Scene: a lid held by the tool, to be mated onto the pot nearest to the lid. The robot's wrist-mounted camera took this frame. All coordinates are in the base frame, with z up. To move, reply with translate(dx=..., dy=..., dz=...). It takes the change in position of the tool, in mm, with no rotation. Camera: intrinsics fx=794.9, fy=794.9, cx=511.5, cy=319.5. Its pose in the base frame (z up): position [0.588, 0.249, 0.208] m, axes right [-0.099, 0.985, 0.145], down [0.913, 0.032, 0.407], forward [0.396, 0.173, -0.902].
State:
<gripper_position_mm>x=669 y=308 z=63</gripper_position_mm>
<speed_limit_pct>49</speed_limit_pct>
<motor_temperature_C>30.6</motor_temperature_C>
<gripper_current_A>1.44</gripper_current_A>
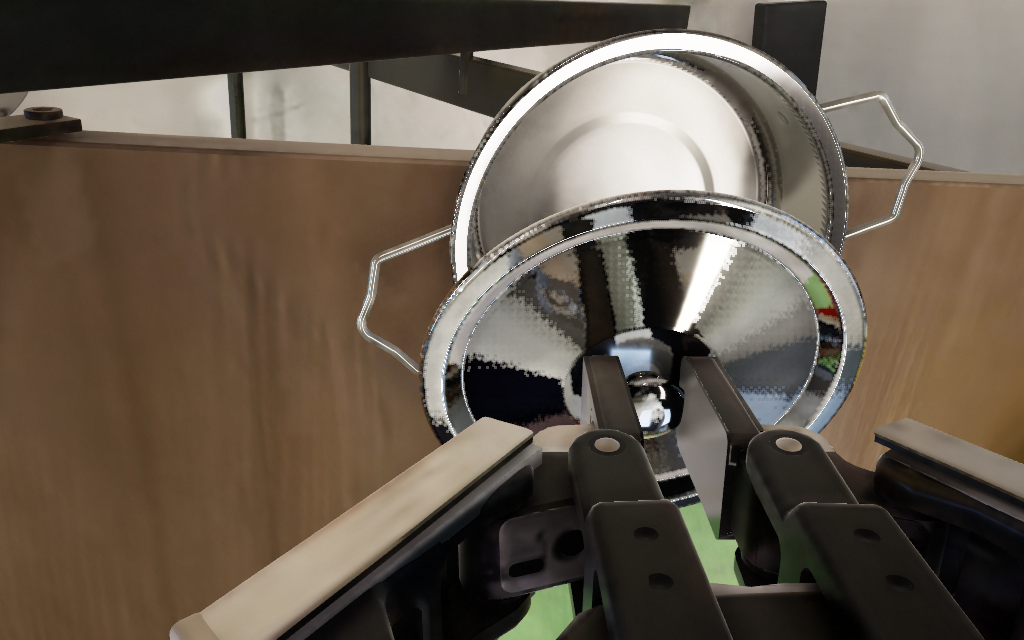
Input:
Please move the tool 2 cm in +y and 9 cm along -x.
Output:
translate(dx=-90, dy=20, dz=0)
